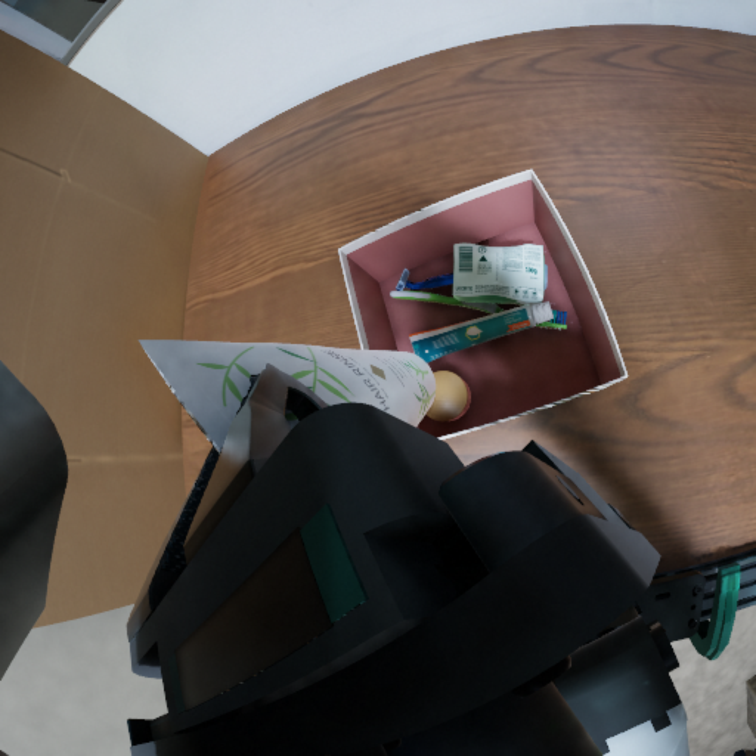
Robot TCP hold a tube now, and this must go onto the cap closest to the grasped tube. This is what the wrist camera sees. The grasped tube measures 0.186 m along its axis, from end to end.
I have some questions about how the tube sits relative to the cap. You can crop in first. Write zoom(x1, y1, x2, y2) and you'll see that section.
zoom(150, 200, 560, 610)
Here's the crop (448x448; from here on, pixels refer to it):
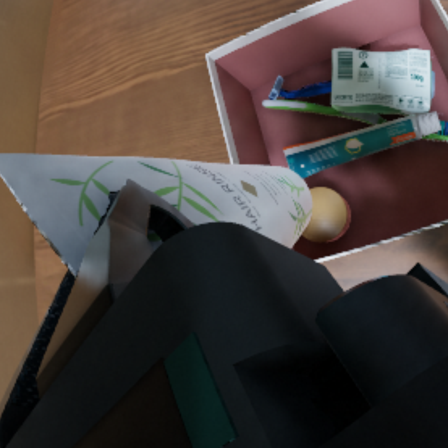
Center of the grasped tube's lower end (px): [274, 204]
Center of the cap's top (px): [319, 214]
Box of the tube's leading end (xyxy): [238, 166, 312, 242]
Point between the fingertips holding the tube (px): [129, 211]
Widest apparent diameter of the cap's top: 56 px
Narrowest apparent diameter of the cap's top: 53 px
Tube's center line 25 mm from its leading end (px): [264, 207]
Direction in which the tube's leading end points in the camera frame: [0.29, -0.05, 0.96]
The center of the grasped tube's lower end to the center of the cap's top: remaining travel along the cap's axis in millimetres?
Can't tell exactly when looking along the axis: about 80 to 116 mm. A side view would help.
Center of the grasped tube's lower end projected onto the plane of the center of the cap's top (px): [312, 215]
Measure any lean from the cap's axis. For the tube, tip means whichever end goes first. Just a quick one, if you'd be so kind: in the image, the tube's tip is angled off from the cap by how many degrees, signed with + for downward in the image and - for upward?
-10°
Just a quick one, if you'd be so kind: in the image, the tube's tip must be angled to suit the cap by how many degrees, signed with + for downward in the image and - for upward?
+10°
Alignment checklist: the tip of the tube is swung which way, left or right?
left
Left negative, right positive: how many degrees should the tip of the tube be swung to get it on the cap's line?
6°
